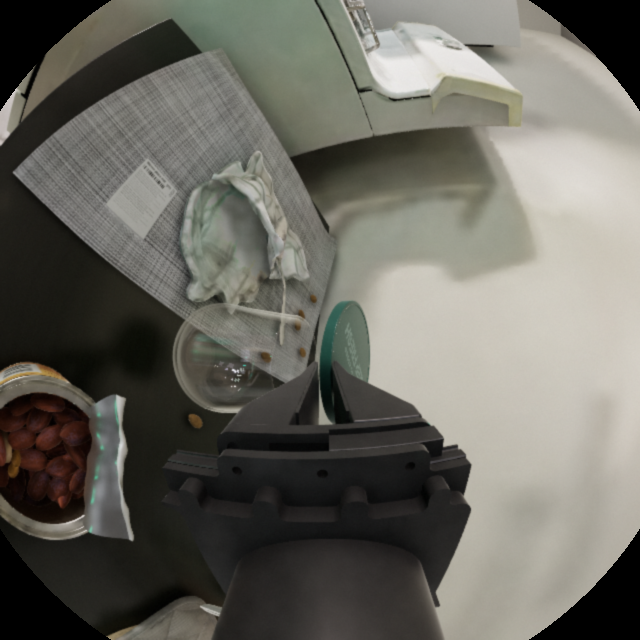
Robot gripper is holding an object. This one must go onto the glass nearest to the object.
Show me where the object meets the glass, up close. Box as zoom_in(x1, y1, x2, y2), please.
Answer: zoom_in(220, 280, 420, 480)
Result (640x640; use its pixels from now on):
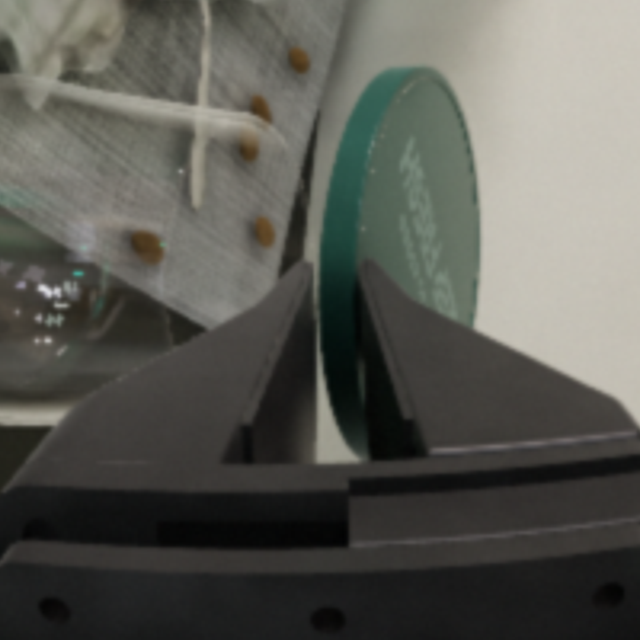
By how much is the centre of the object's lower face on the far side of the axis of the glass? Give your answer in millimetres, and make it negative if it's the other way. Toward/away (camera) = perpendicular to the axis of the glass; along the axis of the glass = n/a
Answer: 11.5
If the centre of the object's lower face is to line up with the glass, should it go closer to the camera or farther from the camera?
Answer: Closer
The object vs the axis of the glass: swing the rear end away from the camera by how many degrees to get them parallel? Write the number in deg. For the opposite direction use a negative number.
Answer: 1
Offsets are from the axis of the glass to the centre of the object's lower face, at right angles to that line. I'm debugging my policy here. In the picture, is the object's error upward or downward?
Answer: Upward
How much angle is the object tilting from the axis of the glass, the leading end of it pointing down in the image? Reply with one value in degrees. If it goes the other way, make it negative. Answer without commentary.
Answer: -1
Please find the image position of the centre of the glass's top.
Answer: (250, 271)
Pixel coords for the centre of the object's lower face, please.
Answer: (401, 267)
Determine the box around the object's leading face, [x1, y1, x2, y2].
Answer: [317, 67, 455, 466]
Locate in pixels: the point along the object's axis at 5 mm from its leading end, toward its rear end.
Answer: (423, 268)
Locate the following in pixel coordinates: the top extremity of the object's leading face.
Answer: (411, 72)
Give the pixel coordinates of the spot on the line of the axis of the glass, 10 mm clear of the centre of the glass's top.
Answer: (290, 274)
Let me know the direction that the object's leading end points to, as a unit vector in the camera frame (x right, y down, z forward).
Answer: [-0.91, 0.01, 0.42]
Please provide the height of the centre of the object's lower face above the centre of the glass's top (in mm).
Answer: 31.4
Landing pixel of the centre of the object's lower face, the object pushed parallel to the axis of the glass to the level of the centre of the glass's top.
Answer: (274, 261)
